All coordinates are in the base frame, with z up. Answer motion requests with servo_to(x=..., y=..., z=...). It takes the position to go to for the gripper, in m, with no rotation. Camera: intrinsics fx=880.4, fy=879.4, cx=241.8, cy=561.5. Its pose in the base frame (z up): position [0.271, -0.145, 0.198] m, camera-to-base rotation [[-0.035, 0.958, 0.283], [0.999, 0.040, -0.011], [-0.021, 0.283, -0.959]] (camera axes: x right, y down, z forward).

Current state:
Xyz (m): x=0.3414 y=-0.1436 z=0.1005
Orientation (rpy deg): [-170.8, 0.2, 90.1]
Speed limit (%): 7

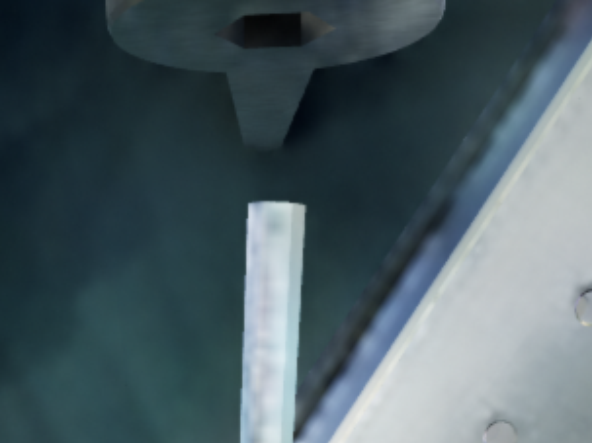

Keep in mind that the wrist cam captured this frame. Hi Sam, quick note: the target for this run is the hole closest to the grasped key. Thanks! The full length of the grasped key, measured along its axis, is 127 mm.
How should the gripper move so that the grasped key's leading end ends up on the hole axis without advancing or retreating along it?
servo_to(x=0.3414, y=-0.1434, z=0.1009)

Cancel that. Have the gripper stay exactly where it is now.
servo_to(x=0.3414, y=-0.1436, z=0.1005)
